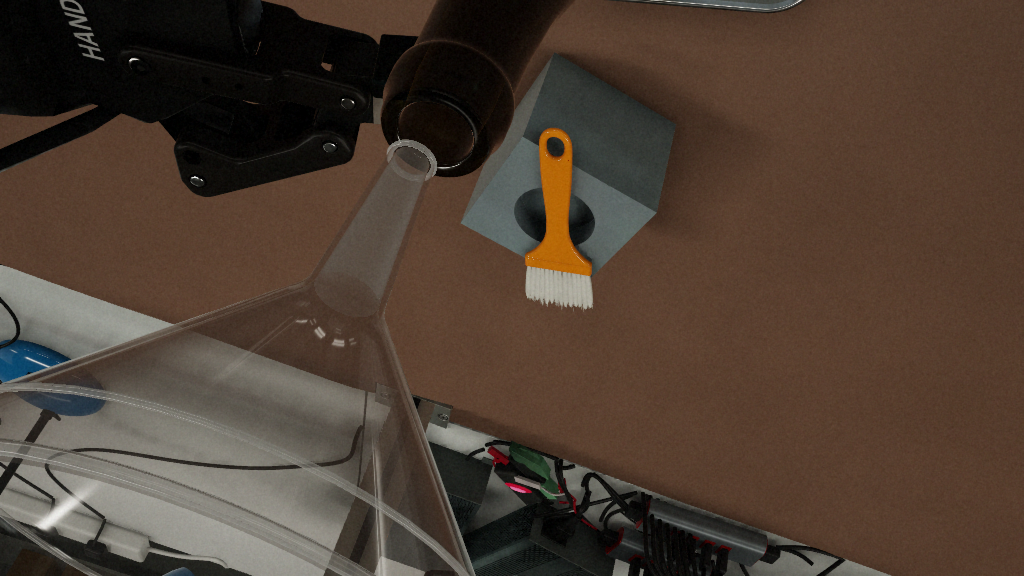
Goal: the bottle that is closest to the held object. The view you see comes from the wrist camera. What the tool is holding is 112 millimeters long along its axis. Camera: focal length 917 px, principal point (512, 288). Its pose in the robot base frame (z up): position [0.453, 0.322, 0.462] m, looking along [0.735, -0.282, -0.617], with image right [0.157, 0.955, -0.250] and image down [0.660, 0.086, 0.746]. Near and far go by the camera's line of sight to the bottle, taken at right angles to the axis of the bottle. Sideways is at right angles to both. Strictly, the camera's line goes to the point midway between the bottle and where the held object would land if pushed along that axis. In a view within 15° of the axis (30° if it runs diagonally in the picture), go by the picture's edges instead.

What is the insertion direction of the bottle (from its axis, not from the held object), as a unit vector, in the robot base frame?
[0.00, 0.00, -1.00]
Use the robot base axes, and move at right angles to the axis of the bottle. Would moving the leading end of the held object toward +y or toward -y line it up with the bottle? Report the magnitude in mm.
-y, 0.5 mm
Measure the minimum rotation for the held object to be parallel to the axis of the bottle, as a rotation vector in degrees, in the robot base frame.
[0, 0, 0]
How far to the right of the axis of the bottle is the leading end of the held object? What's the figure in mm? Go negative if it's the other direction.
-2.2
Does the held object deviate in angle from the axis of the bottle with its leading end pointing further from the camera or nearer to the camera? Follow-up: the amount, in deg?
0°
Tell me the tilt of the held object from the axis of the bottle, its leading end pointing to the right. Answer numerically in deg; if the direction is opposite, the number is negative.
+1
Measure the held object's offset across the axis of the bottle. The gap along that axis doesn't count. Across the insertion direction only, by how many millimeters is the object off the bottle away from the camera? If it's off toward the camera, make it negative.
-4.4 mm
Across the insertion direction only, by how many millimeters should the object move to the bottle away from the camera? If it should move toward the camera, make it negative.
+4.4 mm
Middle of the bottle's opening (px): (434, 135)
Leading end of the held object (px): (413, 158)
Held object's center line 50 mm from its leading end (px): (332, 321)
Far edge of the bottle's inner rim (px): (422, 160)
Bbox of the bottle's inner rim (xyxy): [395, 102, 473, 166]
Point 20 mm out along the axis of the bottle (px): (408, 190)
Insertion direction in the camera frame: [0.25, -0.75, 0.62]
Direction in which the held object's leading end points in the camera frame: [0.26, -0.74, 0.62]
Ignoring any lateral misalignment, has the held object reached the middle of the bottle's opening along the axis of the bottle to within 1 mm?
No
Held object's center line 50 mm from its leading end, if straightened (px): (334, 323)
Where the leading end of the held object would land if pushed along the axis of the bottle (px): (431, 119)
